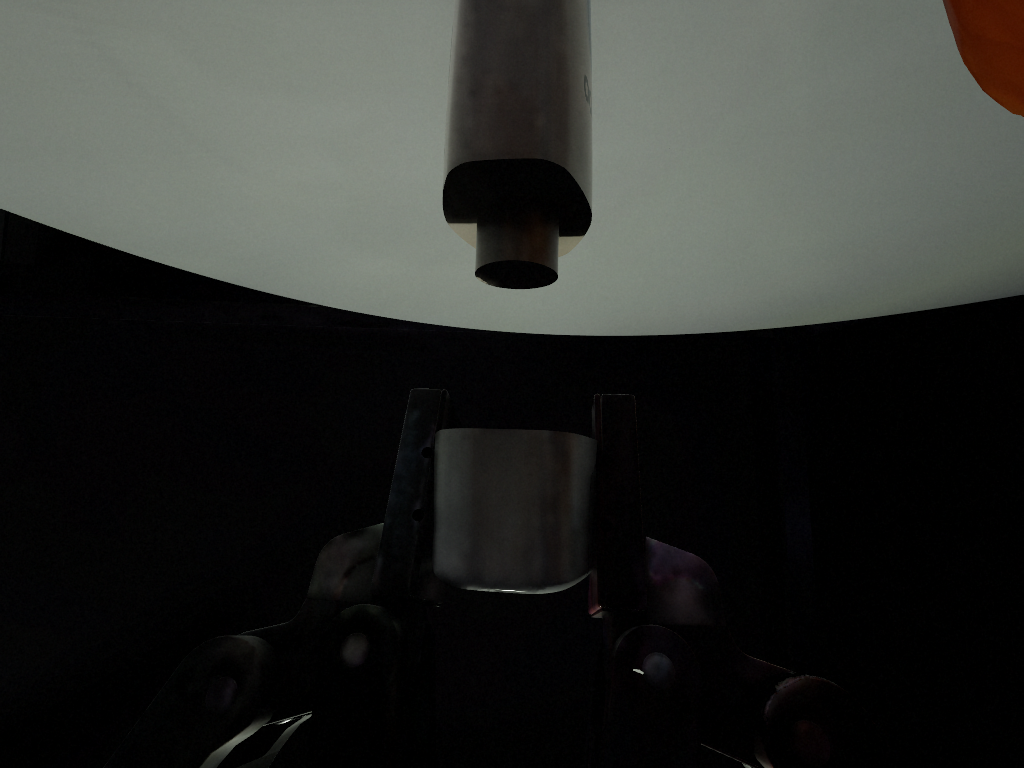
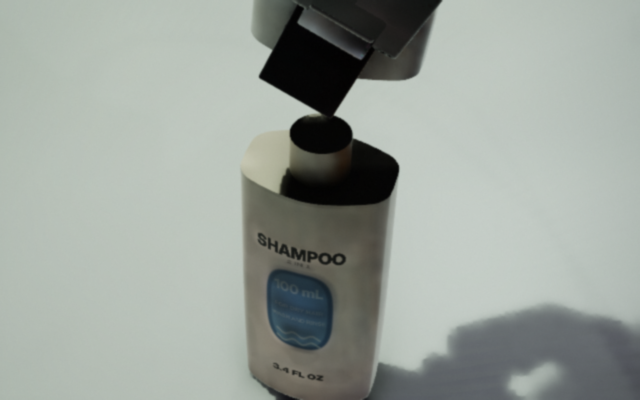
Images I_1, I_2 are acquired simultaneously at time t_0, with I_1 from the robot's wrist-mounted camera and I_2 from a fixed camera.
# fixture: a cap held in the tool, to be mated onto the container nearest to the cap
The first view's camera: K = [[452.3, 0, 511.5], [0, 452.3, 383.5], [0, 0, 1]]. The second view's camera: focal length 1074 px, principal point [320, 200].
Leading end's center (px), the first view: [519, 441]
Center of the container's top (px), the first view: [516, 276]
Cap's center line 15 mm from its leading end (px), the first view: [516, 520]
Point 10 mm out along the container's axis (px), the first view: [515, 321]
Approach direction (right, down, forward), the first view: [0.03, -0.99, 0.10]
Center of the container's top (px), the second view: [321, 133]
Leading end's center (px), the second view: [339, 37]
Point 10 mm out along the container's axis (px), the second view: [321, 105]
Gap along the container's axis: 35 mm
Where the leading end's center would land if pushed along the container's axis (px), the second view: [335, 140]
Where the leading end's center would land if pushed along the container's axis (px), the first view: [523, 268]

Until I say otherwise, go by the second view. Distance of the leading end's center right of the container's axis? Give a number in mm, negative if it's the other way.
4

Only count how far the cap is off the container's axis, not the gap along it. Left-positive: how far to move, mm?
4 mm

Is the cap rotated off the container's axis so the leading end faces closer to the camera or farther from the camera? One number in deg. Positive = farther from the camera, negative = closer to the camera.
2

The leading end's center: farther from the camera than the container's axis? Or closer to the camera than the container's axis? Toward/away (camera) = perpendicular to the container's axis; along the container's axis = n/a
Closer

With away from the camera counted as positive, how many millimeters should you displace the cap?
3 mm

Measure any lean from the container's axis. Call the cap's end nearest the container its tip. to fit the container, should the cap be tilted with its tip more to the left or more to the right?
right

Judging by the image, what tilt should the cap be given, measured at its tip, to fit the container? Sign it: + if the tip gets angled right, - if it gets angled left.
6°

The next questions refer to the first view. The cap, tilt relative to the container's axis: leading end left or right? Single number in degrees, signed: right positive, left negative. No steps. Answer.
0
